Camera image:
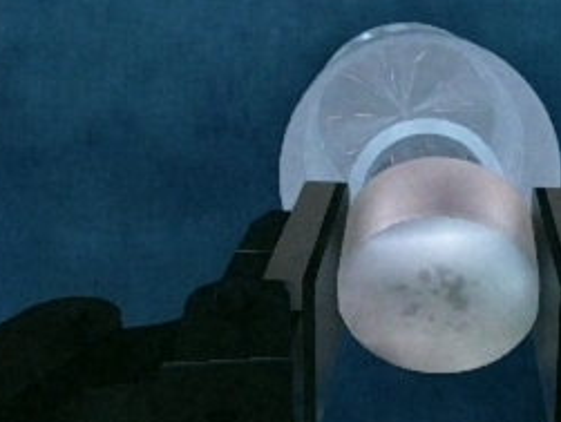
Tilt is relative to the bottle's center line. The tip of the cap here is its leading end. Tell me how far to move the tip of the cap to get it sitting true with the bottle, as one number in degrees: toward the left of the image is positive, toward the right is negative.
3.8°
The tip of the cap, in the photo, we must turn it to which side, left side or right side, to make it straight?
left
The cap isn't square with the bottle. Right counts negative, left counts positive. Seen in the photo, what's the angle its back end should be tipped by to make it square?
-3.8°
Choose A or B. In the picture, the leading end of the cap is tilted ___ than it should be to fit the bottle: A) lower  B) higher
B
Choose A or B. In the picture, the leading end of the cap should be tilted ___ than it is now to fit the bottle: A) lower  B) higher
A
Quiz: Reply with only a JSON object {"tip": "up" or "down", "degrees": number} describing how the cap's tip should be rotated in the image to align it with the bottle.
{"tip": "down", "degrees": 24.6}
